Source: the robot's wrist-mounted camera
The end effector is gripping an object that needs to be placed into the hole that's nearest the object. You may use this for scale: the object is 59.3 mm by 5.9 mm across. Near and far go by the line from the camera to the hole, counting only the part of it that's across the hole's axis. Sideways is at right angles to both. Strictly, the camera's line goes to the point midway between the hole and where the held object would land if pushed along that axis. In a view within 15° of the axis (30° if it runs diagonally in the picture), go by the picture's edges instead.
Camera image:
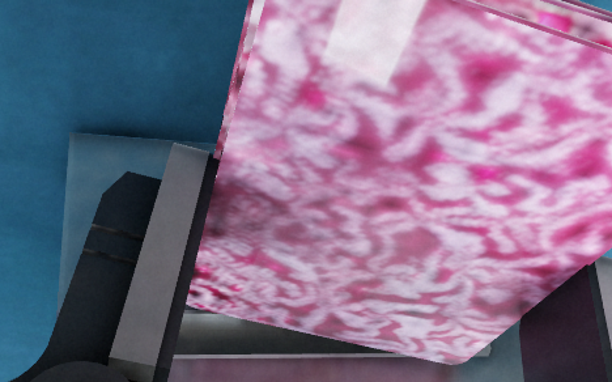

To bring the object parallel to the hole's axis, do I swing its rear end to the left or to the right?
Left
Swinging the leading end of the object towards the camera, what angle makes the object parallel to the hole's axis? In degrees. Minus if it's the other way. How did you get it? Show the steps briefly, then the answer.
If it were straight, the object would be seen about 33° from end-on
It's seen about 27° from end-on
Its rear end leans 33 - 27 = 6° nearer to the camera, so its leading end points further from the camera
=> 6
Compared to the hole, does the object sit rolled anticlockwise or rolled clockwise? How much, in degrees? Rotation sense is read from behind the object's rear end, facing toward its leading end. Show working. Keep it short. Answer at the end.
Across its leading end, its midline runs from (189, 293) to (456, 352)
Matched to the hole, that would run from (186, 323) to (454, 325)
So it's rolled about 13° clockwise
=> 13 deg clockwise
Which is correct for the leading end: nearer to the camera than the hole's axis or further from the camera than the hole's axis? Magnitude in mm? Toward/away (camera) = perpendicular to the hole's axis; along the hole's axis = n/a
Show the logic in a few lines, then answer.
Leading end at (327, 324), hole at (321, 334)
Gap along the axis ≈ 1.7 mm
Pushed straight in, it lands at (325, 328)
Its miss has a component of 7.1 px further from the camera
Scale that way ≈ 4.26 px/mm
Offset = 7.1 / 4.26 = 1.7 mm
=> 1.7 mm further
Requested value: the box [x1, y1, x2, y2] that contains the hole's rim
[159, 313, 466, 354]
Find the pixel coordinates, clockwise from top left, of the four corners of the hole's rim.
(159, 313), (457, 316), (466, 353), (159, 354)
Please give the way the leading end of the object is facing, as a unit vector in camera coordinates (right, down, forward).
[-0.30, 0.44, 0.85]
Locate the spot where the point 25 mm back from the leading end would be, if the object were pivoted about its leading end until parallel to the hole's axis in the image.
(362, 253)
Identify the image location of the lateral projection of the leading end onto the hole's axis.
(323, 329)
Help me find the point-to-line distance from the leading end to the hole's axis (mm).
1.7
